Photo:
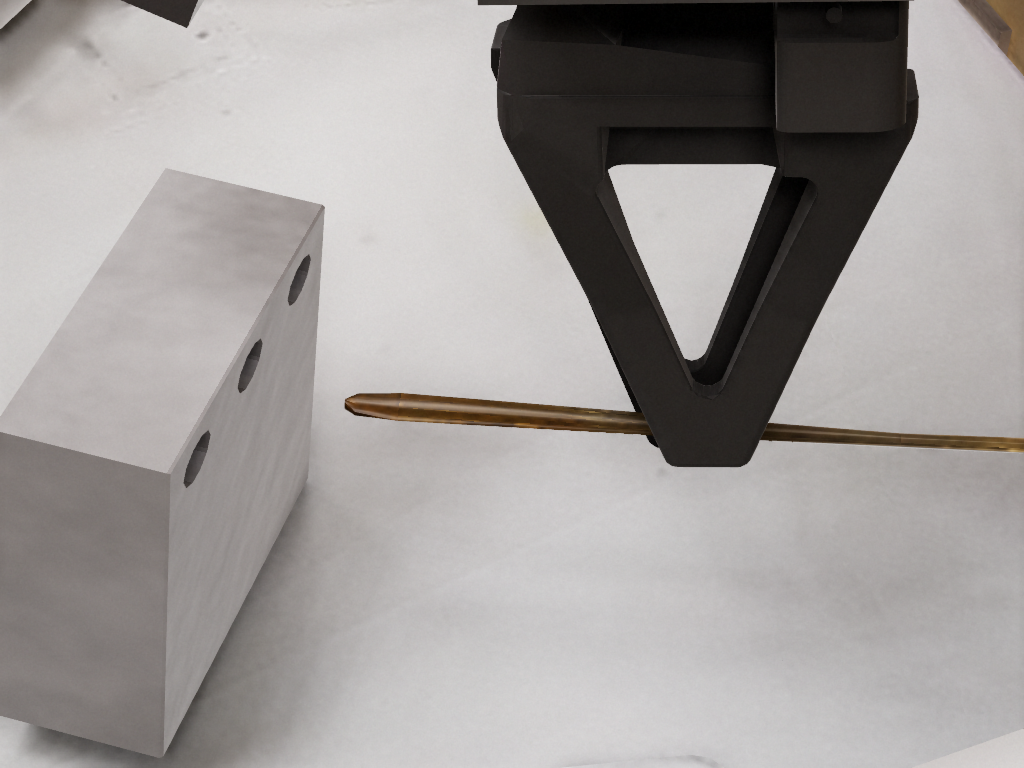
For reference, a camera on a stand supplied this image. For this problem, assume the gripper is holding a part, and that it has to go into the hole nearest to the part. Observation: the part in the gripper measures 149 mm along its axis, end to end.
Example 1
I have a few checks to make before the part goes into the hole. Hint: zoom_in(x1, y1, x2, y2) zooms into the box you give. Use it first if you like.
zoom_in(150, 220, 490, 560)
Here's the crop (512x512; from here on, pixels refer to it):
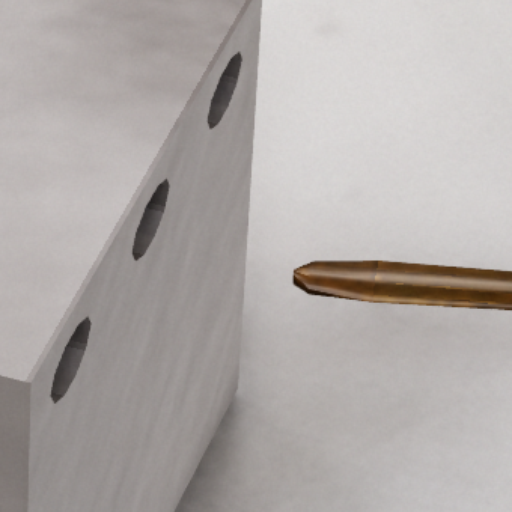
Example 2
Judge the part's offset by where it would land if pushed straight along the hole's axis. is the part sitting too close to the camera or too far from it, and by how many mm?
too far from the camera, 7.8 mm
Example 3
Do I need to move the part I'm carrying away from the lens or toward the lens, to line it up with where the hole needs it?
I need to move it toward the lens.
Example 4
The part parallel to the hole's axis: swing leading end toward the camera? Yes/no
no
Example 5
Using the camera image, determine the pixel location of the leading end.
(293, 276)
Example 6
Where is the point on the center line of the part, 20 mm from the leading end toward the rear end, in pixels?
(462, 287)
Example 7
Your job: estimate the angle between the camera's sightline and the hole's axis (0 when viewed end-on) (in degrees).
76 degrees
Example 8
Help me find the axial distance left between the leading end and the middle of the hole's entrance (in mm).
16.4 mm
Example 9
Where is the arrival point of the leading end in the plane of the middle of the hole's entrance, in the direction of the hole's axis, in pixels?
(161, 244)
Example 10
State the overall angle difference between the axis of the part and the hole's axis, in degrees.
12 degrees
